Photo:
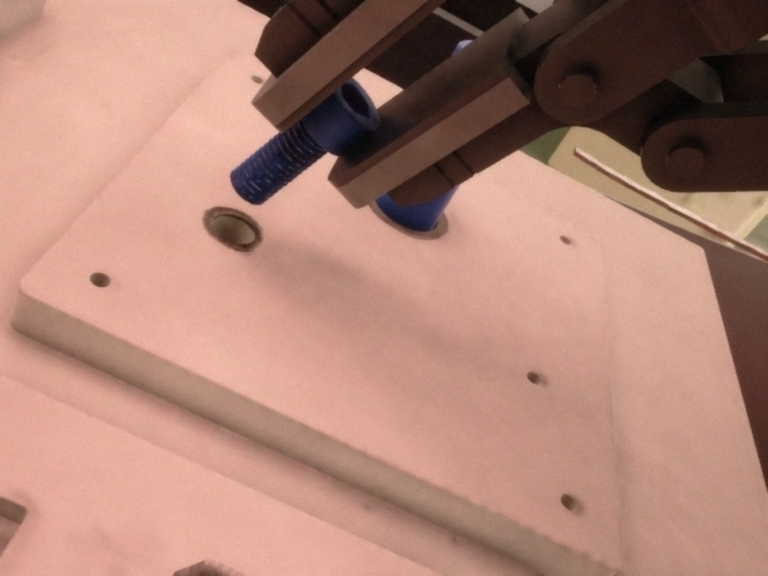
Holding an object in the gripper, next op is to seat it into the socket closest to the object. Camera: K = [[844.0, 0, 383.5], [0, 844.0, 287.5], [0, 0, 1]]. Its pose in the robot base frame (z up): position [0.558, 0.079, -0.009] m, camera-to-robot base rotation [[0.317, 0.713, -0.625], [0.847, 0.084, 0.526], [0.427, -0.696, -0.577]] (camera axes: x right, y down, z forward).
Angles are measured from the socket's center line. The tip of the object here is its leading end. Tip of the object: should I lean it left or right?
Right.
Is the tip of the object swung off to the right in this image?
No.
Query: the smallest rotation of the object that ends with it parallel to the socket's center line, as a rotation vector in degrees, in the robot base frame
[20, -11, 0]
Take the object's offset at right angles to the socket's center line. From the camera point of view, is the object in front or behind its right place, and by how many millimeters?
In front, 3 mm
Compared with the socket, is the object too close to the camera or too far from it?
Too close
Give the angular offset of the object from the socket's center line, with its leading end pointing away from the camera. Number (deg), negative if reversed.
+2
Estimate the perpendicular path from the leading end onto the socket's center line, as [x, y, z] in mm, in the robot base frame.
[-1.9, 2.0, 0.0]
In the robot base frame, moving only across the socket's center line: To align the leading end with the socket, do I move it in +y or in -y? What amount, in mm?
2 mm +y
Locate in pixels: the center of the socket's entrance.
(234,228)
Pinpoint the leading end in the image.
(246,188)
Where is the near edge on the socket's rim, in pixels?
(228,241)
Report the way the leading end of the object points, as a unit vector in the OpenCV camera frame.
[-0.74, 0.48, 0.48]
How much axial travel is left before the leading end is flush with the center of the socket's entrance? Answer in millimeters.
12 mm
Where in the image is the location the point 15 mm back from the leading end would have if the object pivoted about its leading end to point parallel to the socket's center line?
(275,122)
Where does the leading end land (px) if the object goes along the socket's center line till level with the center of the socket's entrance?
(226,234)
